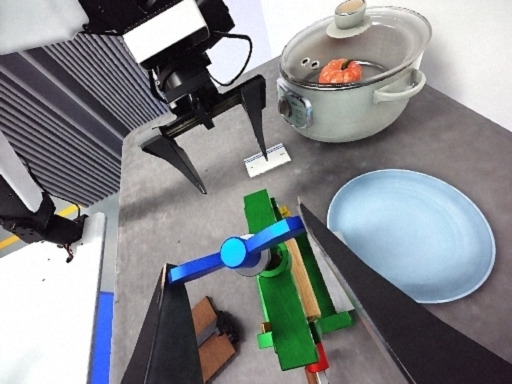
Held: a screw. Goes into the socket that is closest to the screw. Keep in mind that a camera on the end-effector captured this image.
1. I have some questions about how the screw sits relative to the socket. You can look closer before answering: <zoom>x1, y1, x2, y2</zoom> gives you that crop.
<zoom>210, 200, 310, 300</zoom>
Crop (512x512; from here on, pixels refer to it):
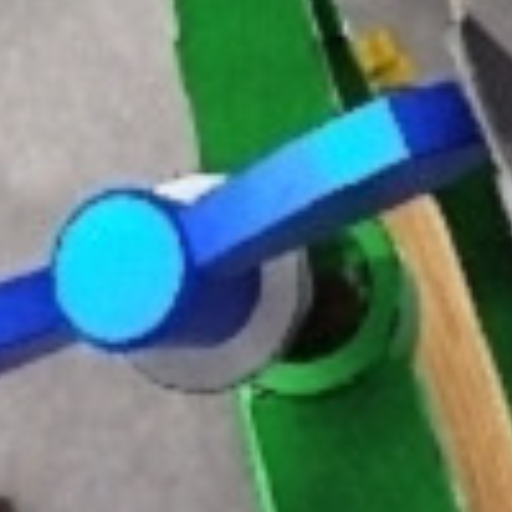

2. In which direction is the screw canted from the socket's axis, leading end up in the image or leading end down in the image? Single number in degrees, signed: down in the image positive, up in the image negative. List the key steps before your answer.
Leading end at [274, 289]
50 mm back along its center line: [128, 268]
If it were straight, that would be at [147, 173]
The difference has a component of 90.8 px down in the image
At about 10.11 px/mm, that's 90.8 / 10.11 = 9.0 mm
Its back end leans asin(9.0 / 50) = 10° that way, so its leading end points up in the image
Final answer: -10

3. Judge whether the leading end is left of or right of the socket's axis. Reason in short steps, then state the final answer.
Leading end at [274, 289], socket at [297, 285]
Gap along the axis ≈ 4.9 mm
Pushed straight in, it lands at [282, 297]
Its miss has a component of 15.1 px left
Scale that way ≈ 6.81 px/mm
Offset = 15.1 / 6.81 = 2.2 mm
Final answer: Left

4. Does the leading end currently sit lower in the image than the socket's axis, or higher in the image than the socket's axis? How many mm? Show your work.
Leading end at [274, 289], socket at [297, 285]
Gap along the axis ≈ 4.9 mm
Pushed straight in, it lands at [282, 297]
Its miss has a component of 10.6 px down in the image
Scale that way ≈ 7.15 px/mm
Offset = 10.6 / 7.15 = 1.5 mm
Final answer: Lower, 1.5 mm

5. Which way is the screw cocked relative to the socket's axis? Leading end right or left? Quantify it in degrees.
Right, 2°

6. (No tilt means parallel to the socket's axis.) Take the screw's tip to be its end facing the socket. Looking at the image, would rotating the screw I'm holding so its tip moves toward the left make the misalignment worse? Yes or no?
No
